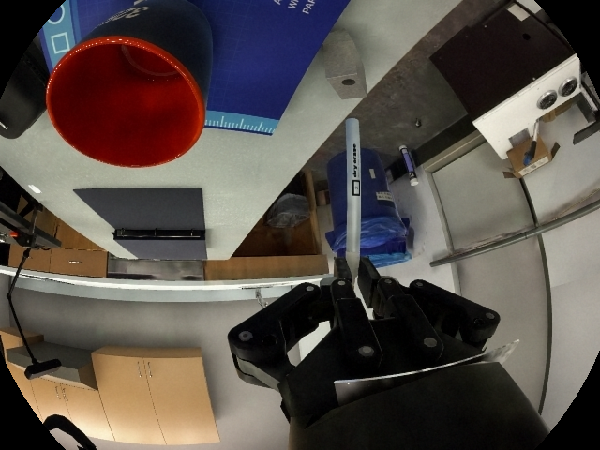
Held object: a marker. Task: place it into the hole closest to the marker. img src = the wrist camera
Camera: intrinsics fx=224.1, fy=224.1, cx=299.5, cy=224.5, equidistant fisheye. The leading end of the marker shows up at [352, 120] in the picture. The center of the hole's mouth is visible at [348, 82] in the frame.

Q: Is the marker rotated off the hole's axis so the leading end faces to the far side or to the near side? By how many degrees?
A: Far side, 5 degrees
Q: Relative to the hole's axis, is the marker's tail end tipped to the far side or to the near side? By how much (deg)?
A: Near side, 5 degrees
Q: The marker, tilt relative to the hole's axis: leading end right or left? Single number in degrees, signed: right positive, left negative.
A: 0
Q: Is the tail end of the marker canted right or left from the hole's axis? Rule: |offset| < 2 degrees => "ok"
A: ok
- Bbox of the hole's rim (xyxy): [341, 79, 355, 85]
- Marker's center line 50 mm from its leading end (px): [354, 183]
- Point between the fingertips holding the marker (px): [350, 269]
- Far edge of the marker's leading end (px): [352, 123]
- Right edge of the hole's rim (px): [355, 82]
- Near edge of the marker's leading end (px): [351, 117]
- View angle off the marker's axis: 66 degrees
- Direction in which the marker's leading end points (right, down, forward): [0.01, -1.00, -0.05]
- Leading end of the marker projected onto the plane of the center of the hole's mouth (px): [349, 83]
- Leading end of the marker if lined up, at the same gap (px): [351, 119]
